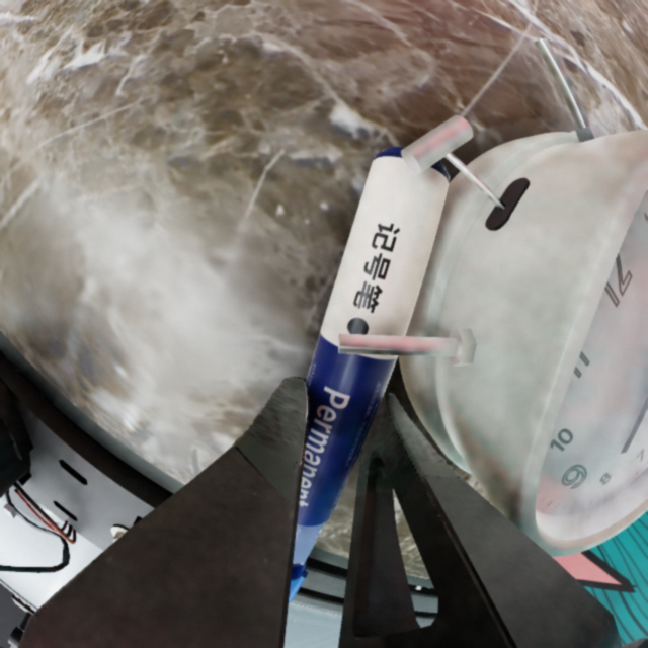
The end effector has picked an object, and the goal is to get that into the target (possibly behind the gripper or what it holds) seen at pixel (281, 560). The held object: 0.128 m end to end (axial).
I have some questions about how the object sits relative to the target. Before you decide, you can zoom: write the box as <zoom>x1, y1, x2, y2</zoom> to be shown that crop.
<zoom>170, 370, 400, 600</zoom>
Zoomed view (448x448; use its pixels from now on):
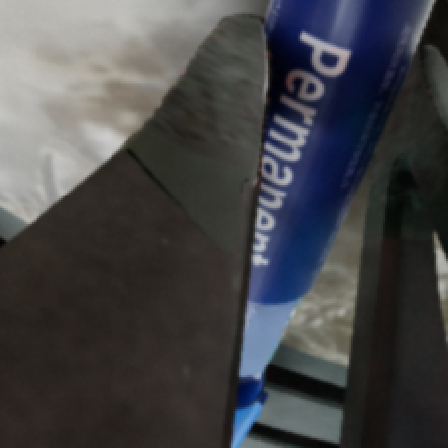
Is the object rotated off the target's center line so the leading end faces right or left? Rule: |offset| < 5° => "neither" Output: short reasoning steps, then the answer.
Leading end at (225, 347)
50 mm back along its center line: (297, 158)
If it were straight, that would be at (304, 156)
The difference has a component of 5.8 px left
At about 6.99 px/mm, that's 5.8 / 6.99 = 0.8 mm
Its rear end leans asin(0.8 / 50) = 1° that way, so its leading end points right
Answer: neither
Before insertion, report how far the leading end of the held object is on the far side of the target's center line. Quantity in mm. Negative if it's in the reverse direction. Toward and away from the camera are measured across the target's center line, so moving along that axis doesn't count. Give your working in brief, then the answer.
Leading end at (225, 347), target at (217, 369)
Gap along the axis ≈ 12.1 mm
Pushed straight in, it lands at (212, 377)
Its miss has a component of 9.1 px to the near side
Scale that way ≈ 3.76 px/mm
Offset = 9.1 / 3.76 = 2.4 mm
Answer: -2.4
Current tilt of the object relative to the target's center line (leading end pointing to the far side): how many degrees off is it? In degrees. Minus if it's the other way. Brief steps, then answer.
Leading end at (225, 347)
50 mm back along its center line: (297, 158)
If it were straight, that would be at (304, 156)
The difference has a component of 4.7 px to the near side
At about 3.85 px/mm, that's 4.7 / 3.85 = 1.2 mm
Its rear end leans asin(1.2 / 50) = 1° that way, so its leading end points to the far side
Answer: 1
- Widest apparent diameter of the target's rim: 95 px
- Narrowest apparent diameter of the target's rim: 70 px
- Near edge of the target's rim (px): (201, 404)
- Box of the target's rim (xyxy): [170, 333, 262, 408]
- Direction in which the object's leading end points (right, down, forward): [-0.27, 0.93, 0.24]
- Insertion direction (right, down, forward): [-0.29, 0.93, 0.22]
